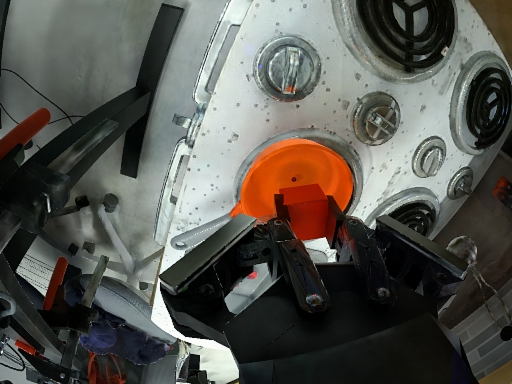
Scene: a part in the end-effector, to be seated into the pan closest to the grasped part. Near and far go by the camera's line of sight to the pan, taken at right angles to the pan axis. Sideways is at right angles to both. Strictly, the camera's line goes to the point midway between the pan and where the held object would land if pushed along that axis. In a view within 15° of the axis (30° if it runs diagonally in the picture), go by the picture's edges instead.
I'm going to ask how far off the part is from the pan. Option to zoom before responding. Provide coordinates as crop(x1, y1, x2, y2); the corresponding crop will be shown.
crop(220, 80, 410, 270)
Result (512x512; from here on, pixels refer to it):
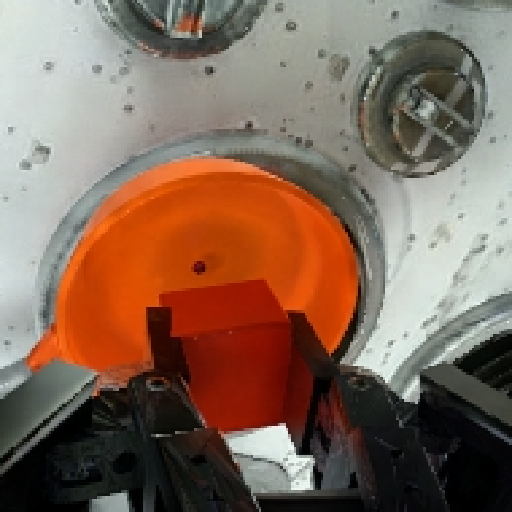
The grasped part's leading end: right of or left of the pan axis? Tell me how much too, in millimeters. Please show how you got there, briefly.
Leading end at (216, 332), pan at (212, 315)
Gap along the axis ≈ 7.8 mm
Pushed straight in, it lands at (211, 315)
Its miss has a component of 1.3 px left
Scale that way ≈ 3.44 px/mm
Offset = 1.3 / 3.44 = 0.4 mm
Final answer: Left, 0.4 mm
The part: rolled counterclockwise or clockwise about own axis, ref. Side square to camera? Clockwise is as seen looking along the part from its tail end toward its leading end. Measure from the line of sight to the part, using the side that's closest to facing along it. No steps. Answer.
Clockwise
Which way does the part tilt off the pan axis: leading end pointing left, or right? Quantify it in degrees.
0 deg
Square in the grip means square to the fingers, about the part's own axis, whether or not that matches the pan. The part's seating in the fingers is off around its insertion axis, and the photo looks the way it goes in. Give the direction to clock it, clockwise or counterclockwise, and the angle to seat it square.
clockwise, 10°
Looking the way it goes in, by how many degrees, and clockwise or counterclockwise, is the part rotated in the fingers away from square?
It's rotated 10° counterclockwise away from square.
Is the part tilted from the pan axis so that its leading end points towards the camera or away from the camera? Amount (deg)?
Away, 13 deg
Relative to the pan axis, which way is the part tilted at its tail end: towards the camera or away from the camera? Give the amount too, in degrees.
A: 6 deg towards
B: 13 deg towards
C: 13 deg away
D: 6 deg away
B
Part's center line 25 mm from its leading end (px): (231, 376)
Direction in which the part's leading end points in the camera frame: [0.02, -0.39, 0.92]
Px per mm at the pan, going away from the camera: 2.7
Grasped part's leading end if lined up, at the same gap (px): (217, 331)
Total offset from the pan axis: 0.4 mm
